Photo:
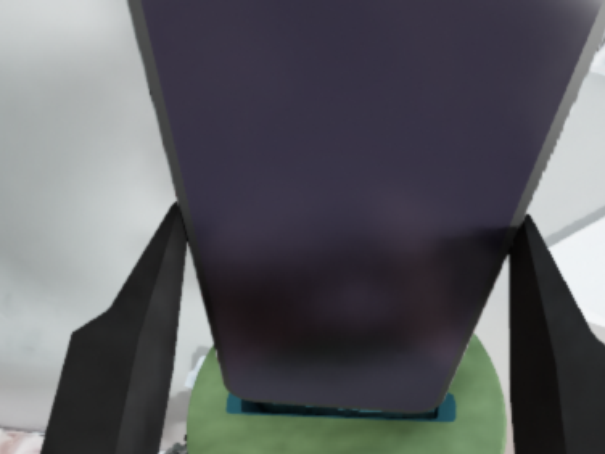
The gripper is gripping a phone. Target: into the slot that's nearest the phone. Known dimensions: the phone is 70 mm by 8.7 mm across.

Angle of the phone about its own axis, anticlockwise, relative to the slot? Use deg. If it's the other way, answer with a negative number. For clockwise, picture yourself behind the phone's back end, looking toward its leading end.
2
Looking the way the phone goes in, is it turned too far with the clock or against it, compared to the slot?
Against it
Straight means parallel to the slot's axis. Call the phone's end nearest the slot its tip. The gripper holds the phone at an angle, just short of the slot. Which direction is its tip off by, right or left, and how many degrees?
Left, 14 degrees
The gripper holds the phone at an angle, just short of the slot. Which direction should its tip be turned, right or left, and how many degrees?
Right, 14 degrees
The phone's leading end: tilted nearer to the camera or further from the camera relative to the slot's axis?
Nearer
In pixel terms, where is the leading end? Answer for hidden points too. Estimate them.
(331, 398)
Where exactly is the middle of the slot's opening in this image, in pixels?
(334, 402)
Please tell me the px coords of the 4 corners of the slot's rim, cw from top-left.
(243, 388), (437, 392), (439, 419), (239, 412)
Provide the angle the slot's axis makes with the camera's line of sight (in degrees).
20
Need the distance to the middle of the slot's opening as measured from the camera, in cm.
17.1 cm
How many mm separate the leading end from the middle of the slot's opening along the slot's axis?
10.6 mm
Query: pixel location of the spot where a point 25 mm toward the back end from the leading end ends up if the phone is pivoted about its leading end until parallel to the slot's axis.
(318, 369)
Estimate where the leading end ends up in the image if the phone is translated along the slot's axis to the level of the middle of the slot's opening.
(335, 408)
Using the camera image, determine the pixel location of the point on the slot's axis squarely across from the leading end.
(330, 392)
